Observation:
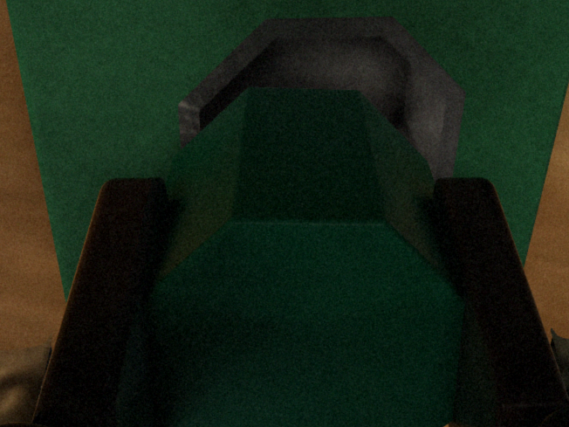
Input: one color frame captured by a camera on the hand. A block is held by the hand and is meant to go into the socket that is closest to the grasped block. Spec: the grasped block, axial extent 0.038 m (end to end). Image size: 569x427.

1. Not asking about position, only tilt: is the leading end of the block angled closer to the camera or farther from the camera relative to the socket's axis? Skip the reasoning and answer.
farther

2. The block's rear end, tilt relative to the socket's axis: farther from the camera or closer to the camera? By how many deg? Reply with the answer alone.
closer, 9.5°

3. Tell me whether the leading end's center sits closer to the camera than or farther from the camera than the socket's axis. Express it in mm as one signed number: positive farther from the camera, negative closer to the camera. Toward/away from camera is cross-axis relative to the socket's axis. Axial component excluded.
0.8

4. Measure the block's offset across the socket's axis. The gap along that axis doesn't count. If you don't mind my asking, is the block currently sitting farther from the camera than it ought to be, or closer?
farther

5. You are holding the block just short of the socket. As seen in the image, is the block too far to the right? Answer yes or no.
No

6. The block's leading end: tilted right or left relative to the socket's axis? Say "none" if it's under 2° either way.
right

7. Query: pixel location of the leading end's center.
(300, 204)

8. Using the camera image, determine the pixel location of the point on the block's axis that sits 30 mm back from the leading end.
(303, 323)

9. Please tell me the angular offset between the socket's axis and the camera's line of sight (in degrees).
34.1°

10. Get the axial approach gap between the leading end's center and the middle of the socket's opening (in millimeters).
11.4 mm

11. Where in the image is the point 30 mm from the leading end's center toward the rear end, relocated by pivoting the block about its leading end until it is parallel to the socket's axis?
(334, 348)

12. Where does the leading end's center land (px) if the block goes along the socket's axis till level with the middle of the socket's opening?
(290, 162)

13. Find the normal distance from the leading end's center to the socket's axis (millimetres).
5.8 mm
